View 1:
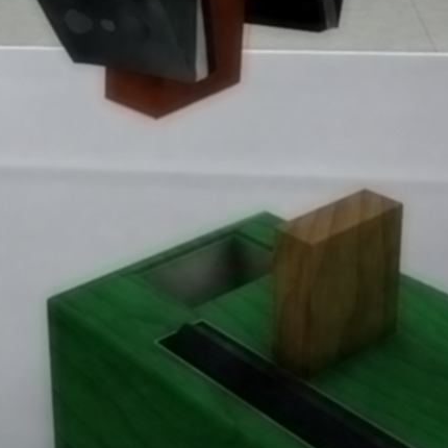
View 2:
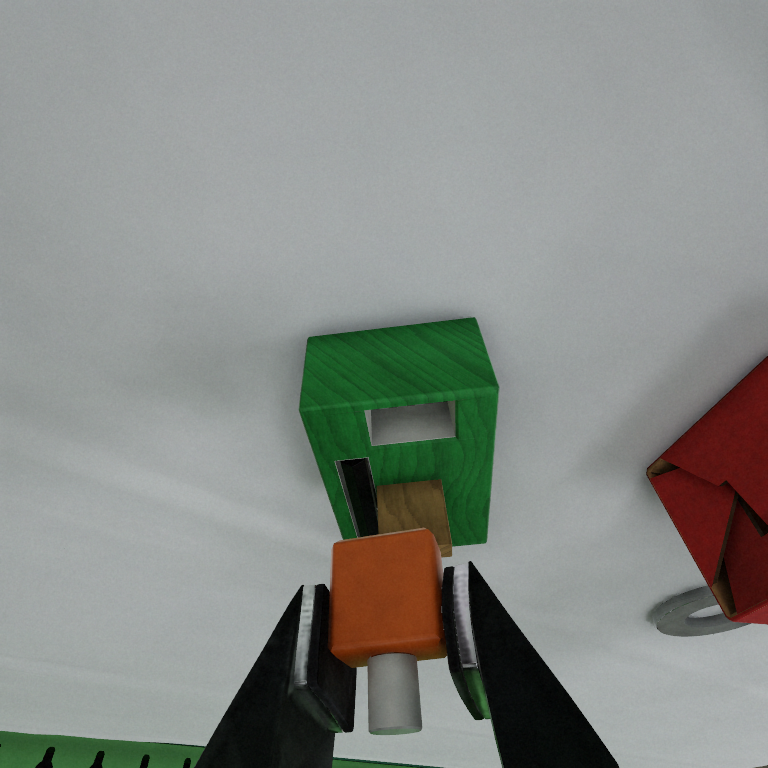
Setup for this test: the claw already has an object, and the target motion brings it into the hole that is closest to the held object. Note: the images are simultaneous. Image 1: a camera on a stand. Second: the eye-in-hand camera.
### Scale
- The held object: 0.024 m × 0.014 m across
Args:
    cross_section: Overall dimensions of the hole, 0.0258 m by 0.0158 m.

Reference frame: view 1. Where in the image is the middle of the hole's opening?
(215,266)
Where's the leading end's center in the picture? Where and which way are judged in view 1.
(172,95)
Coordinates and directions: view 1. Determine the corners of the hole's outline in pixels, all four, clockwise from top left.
(133,272), (235,230), (295,260), (192,307)
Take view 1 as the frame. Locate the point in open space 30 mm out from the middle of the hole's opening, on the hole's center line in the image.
(214,118)
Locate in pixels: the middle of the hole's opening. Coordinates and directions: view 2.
(411,426)
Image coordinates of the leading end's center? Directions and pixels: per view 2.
(386,542)
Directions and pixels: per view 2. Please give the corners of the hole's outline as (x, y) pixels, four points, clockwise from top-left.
(363,411), (456,401), (456,439), (370,448)
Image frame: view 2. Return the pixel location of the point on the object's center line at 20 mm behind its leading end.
(390,636)
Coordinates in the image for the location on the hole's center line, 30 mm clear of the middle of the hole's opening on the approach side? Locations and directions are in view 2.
(422,516)
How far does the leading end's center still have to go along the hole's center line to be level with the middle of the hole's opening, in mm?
36 mm
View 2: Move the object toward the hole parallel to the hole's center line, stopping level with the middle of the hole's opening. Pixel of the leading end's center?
(380,428)
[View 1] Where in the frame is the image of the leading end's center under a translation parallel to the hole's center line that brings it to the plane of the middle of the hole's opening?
(175,280)
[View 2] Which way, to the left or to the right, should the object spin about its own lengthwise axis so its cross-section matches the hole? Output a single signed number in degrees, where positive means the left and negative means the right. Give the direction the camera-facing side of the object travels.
-8
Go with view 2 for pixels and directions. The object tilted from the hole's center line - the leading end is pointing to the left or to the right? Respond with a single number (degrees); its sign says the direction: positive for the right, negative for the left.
1
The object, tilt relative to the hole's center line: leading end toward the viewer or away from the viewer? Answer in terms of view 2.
Toward
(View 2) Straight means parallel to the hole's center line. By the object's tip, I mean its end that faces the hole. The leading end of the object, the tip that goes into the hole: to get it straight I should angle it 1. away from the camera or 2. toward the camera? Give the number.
1
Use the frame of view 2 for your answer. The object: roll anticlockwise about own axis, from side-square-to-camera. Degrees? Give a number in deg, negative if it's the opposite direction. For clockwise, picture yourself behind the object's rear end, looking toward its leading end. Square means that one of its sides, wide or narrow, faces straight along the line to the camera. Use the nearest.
13
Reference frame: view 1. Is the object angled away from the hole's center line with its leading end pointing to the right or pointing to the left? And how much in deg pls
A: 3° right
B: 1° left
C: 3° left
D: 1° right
C
